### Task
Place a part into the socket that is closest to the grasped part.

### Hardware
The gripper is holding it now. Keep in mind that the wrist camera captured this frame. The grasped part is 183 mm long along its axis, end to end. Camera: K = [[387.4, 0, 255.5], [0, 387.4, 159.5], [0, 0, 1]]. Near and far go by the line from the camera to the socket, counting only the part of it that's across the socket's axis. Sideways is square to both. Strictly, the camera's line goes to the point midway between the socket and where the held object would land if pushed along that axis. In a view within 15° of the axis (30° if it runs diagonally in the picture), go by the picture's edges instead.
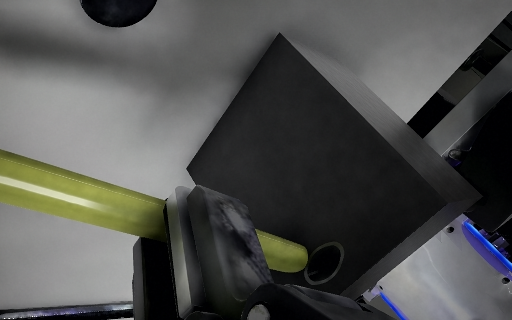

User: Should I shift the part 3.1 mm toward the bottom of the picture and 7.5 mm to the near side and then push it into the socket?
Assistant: No. Tilt the part's back end 22° toward the bottom of the picture and 5° to the near side, pivoting on its leading end. Then make that move, and push it straight in.
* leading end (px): (300,261)
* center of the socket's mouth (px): (323,263)
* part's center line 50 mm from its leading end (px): (178,226)
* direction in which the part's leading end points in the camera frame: [0.76, 0.34, 0.55]
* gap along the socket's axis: 2.0 mm
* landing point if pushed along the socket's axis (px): (303,260)
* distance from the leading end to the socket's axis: 8.1 mm
